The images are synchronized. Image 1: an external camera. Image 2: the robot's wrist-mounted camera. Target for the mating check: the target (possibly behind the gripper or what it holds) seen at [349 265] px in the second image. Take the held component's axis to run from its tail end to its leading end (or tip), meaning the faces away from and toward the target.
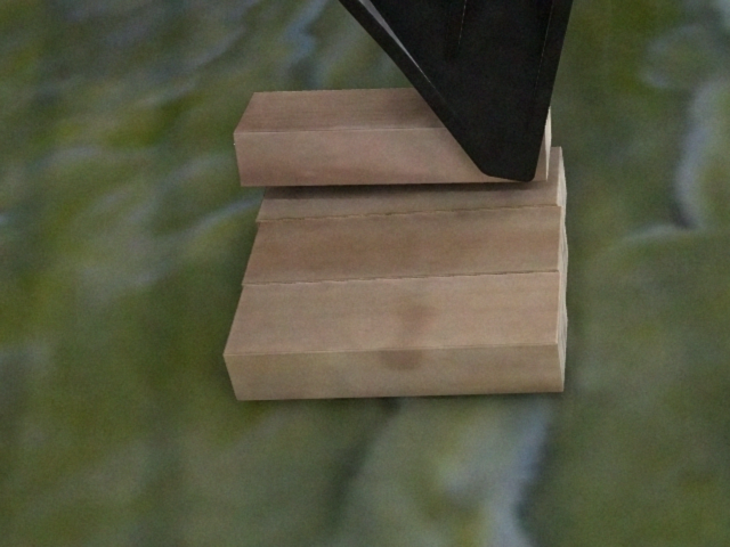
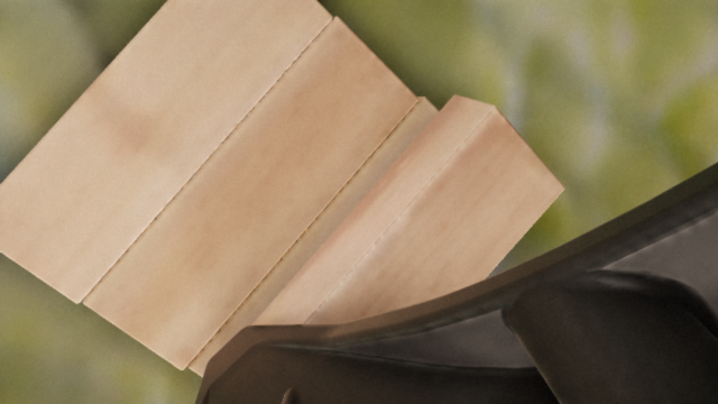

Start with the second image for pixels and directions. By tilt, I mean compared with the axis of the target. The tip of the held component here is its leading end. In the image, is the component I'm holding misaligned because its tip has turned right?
No

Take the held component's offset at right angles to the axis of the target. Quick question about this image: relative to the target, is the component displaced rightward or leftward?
It's displaced rightward.

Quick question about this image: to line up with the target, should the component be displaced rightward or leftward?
It should be displaced leftward.

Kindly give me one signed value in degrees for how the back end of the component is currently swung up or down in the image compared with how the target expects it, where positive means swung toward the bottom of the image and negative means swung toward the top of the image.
+9°

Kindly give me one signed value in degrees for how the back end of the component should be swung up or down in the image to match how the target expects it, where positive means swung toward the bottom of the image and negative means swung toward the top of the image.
-9°

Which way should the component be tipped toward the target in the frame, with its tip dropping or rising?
dropping
